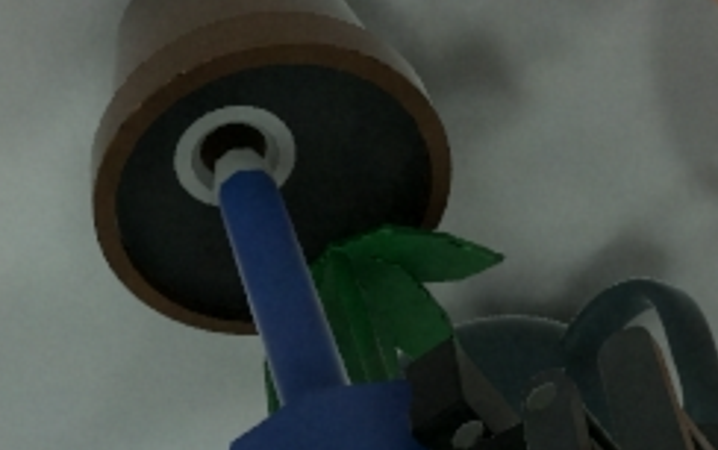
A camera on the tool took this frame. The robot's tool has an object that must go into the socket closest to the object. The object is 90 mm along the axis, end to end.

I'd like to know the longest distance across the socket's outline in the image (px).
83
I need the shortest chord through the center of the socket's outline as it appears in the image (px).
68
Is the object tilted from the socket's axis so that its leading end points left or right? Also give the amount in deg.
3° left
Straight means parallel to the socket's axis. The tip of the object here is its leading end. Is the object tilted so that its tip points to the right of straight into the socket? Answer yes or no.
no
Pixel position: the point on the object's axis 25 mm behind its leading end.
[270, 261]
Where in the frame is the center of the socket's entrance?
[235, 158]
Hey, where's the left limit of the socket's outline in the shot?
[194, 168]
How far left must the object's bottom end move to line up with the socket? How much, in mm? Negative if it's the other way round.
0.1
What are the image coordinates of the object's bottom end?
[238, 167]
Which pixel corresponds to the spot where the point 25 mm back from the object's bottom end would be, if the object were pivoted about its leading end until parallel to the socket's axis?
[261, 256]
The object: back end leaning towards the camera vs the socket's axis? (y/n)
no
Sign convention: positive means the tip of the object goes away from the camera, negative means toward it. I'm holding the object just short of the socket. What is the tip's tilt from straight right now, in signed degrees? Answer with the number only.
-4
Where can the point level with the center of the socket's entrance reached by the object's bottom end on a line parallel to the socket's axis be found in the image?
[236, 157]
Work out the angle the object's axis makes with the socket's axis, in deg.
5
